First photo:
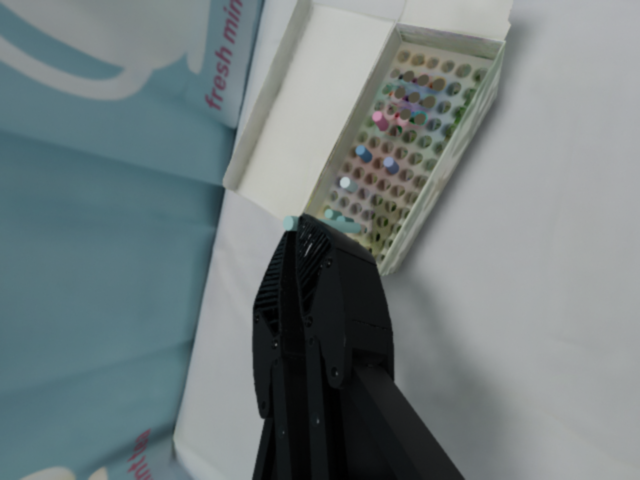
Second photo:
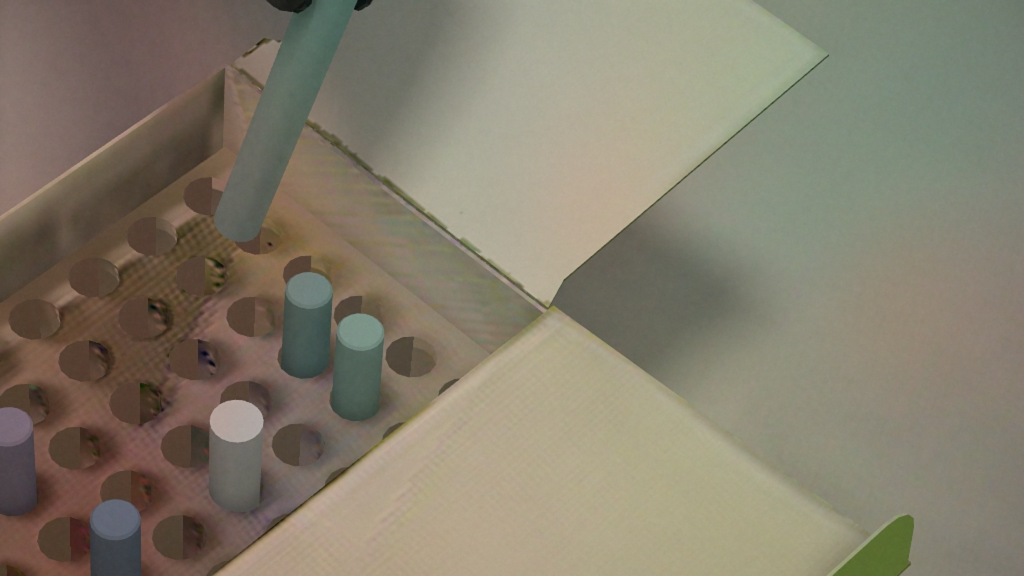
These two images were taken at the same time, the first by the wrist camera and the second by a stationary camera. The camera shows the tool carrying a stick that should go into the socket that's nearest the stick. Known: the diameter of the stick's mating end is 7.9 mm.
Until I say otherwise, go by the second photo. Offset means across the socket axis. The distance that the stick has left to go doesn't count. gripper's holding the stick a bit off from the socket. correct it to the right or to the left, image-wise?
to the right
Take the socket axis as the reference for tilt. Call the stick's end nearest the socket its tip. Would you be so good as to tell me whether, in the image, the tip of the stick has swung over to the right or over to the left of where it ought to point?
It has swung 13.2° over to the left.
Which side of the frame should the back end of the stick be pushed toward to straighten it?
Left
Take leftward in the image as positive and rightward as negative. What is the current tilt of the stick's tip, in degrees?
13.2°
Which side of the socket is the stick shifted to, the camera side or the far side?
The far side, 1.6 mm.
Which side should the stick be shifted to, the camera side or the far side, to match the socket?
The camera side, 1.6 mm.
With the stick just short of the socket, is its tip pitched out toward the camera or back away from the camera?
Back away from the camera
